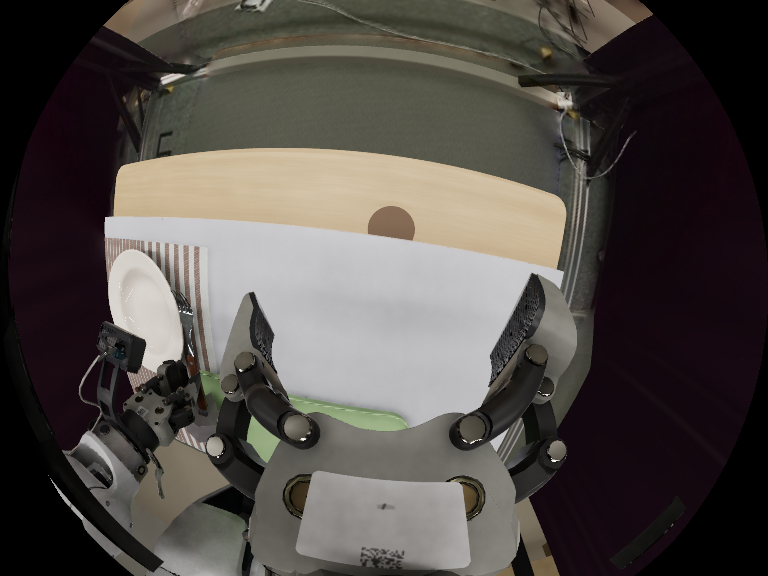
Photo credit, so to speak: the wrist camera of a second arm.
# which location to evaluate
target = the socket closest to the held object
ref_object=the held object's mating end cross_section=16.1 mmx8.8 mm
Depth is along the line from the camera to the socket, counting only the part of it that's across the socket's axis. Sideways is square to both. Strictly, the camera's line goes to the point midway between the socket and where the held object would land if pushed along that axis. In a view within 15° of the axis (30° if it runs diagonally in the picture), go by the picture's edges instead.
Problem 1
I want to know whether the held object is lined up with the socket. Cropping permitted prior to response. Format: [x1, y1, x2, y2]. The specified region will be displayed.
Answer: [150, 360, 250, 460]
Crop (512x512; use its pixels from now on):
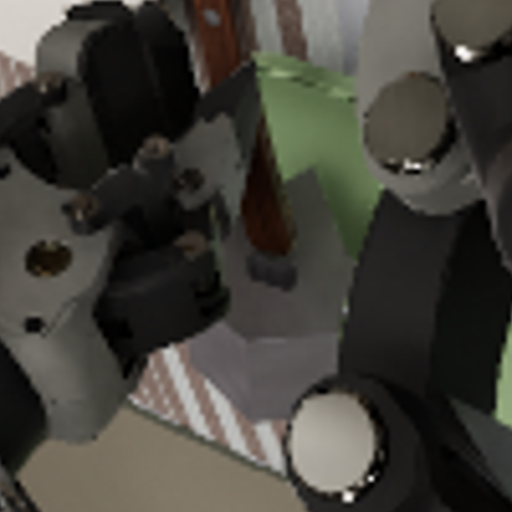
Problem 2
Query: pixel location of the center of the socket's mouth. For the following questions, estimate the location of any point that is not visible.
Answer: (270, 272)
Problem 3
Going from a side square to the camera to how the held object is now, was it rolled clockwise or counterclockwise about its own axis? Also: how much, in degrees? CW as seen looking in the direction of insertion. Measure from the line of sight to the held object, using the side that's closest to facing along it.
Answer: Hard to tell from this view: somewhere between 44° clockwise and 12° clockwise. A closer look or another angle would help.
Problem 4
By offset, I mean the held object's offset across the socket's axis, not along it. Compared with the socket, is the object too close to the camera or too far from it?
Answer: Too far
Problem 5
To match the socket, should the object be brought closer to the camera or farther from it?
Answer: Closer
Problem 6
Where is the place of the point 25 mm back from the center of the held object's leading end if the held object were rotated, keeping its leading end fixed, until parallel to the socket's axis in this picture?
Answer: (274, 193)
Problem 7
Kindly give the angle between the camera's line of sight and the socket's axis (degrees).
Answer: 40
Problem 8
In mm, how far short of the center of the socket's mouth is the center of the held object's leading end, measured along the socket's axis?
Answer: Hard to tell from this far: about 0 to 21 mm. A closer look would help.
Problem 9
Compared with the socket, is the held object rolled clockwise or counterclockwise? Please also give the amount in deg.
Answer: Can't tell exactly from this view: probably between 34° clockwise and 3° clockwise. I'd look again from closer, or from another side.
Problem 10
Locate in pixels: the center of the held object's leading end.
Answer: (275, 246)
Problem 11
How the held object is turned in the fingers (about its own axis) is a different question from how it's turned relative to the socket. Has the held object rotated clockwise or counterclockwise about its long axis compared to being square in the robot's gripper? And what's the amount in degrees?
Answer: Unclear from this view: probably between 18° clockwise and 14° counterclockwise. A closer look or another angle would help.
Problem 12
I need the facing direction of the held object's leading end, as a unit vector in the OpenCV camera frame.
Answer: [-0.14, 0.96, 0.24]
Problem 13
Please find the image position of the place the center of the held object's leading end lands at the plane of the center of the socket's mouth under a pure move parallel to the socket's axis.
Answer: (275, 255)
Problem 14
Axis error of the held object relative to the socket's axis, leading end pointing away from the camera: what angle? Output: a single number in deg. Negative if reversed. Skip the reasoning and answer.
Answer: -8
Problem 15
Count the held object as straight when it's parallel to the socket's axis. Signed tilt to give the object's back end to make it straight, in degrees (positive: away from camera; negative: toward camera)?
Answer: -8°
